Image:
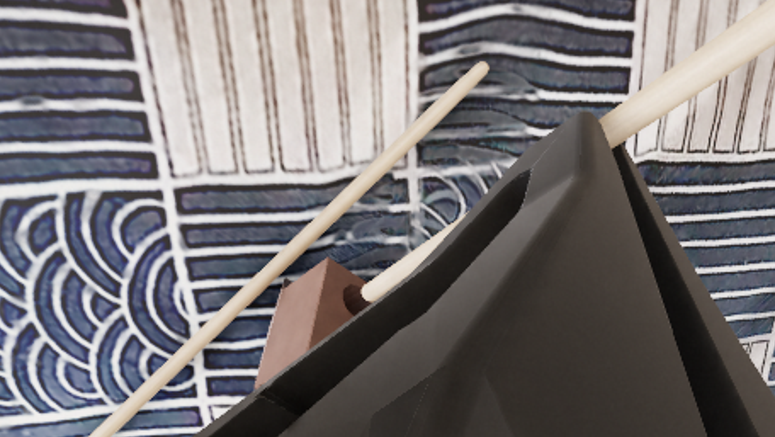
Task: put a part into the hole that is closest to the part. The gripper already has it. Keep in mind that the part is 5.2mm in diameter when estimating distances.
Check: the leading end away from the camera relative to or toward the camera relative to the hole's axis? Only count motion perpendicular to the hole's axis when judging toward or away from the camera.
Toward

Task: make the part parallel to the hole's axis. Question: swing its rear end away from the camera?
Yes

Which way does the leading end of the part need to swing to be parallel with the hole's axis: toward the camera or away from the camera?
Toward

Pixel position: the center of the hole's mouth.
(357, 301)

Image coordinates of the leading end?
(369, 293)

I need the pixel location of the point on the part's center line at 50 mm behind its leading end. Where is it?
(486, 214)

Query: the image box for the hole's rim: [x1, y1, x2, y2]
[342, 284, 371, 318]

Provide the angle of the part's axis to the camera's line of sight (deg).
34.9 degrees

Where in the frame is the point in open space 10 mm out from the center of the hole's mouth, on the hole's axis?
(380, 286)

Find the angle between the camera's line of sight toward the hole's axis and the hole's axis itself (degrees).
49.8 degrees

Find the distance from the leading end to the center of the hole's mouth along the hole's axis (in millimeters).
8.3 mm

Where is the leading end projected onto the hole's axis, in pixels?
(376, 289)

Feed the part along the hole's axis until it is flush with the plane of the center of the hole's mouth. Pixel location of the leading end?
(349, 305)
